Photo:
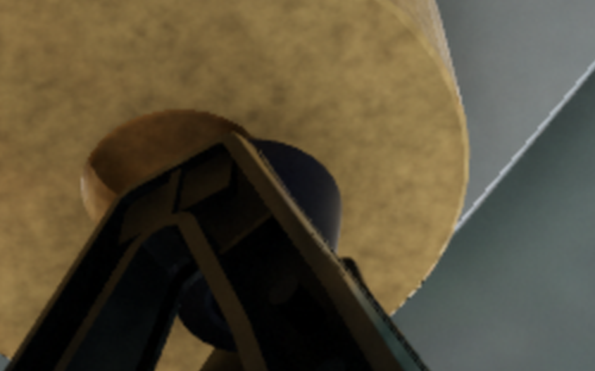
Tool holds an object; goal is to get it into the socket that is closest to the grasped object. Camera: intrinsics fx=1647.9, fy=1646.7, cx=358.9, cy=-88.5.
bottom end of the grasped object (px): (248, 208)
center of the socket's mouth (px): (178, 186)
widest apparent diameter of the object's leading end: 188 px
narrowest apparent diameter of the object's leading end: 142 px
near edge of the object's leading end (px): (247, 135)
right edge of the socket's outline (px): (274, 182)
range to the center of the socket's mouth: 17.2 cm
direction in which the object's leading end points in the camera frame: [-0.08, -0.52, 0.85]
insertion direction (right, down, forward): [-0.10, -0.50, 0.86]
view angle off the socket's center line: 40 deg
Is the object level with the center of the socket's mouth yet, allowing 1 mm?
no
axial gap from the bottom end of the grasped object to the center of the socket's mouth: 7.1 mm
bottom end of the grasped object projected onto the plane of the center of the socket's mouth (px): (245, 163)
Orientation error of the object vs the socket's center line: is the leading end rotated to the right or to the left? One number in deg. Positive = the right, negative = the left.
1
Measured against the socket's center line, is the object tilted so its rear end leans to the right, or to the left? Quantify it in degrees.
1 deg left
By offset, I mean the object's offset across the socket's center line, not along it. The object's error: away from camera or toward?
Toward the camera.
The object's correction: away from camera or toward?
Away from the camera.
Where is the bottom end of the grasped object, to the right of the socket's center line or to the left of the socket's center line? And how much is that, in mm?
6.9 mm right
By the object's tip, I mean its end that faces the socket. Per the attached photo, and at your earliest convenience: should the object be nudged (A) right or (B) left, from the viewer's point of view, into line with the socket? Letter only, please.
B
